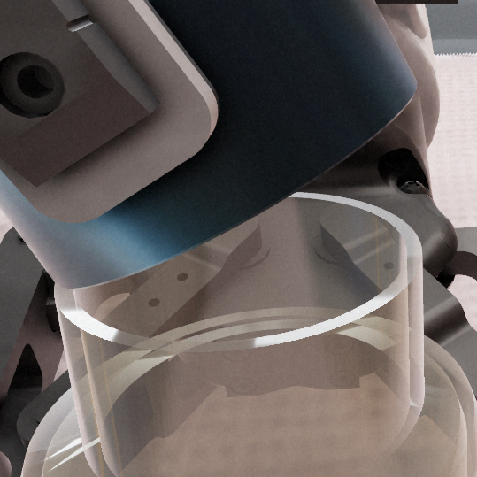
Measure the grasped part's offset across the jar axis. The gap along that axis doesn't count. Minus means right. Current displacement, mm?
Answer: -0.6 mm
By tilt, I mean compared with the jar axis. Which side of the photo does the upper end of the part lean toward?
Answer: The left.
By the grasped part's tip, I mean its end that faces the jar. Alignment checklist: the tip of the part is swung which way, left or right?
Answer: right
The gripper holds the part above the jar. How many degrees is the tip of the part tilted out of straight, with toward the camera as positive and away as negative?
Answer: +9°
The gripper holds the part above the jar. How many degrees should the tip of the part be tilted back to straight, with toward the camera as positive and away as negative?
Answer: -9°
